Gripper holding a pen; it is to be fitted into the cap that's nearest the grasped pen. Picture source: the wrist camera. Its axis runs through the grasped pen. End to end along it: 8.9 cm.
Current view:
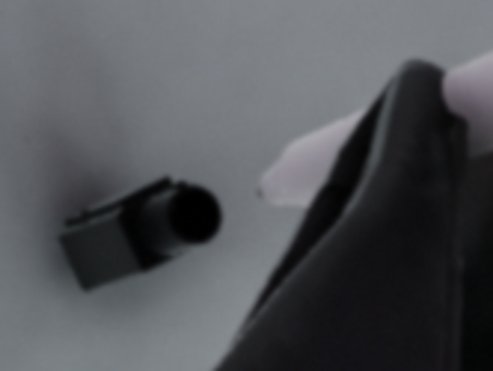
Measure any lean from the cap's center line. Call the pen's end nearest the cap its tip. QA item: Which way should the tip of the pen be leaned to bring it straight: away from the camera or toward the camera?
The tip should be leaned 11° toward the camera.
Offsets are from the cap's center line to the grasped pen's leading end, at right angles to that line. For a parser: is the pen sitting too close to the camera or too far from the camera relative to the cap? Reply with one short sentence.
It is too close to the camera.
